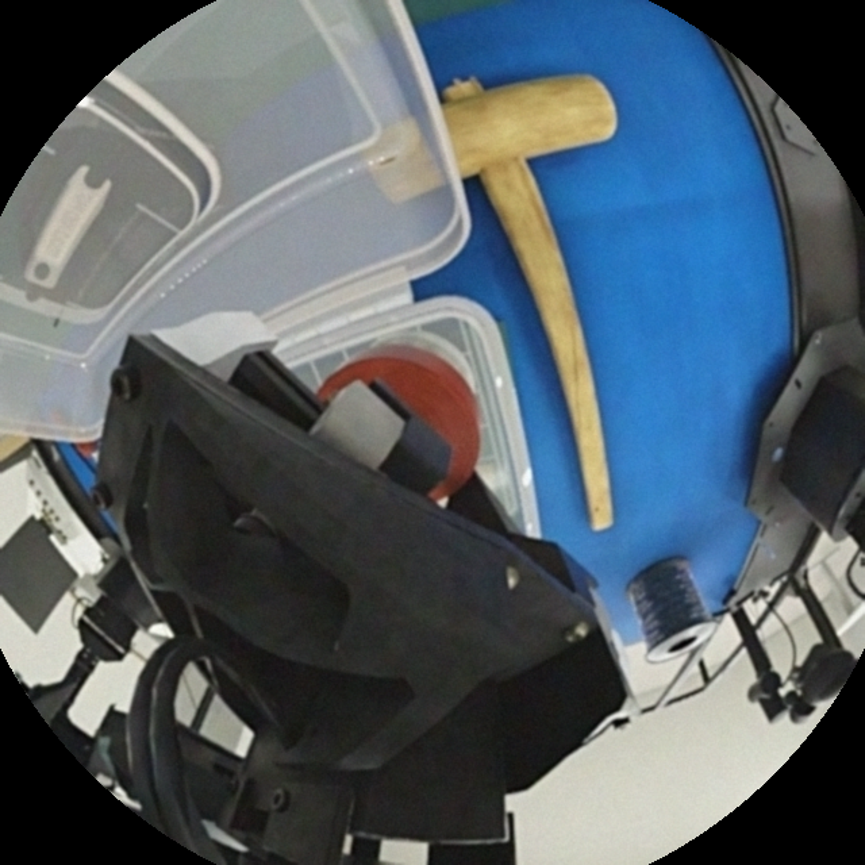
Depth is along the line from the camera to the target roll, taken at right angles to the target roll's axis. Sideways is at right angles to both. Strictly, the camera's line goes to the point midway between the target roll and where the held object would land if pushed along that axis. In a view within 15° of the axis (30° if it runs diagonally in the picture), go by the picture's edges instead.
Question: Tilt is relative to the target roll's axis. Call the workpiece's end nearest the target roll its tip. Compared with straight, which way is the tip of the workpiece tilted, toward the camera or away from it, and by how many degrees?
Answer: Toward the camera, 3°
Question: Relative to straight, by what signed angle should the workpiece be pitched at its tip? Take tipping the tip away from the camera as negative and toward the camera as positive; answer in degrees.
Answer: -3°
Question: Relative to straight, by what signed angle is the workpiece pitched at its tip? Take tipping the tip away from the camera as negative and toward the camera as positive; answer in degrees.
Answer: +3°
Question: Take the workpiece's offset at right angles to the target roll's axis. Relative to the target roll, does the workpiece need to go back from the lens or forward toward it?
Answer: Back from the lens, 6 mm.
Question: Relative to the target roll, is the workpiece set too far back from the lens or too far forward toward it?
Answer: Too far forward toward the lens, 6 mm.
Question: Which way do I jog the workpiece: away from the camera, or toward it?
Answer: away
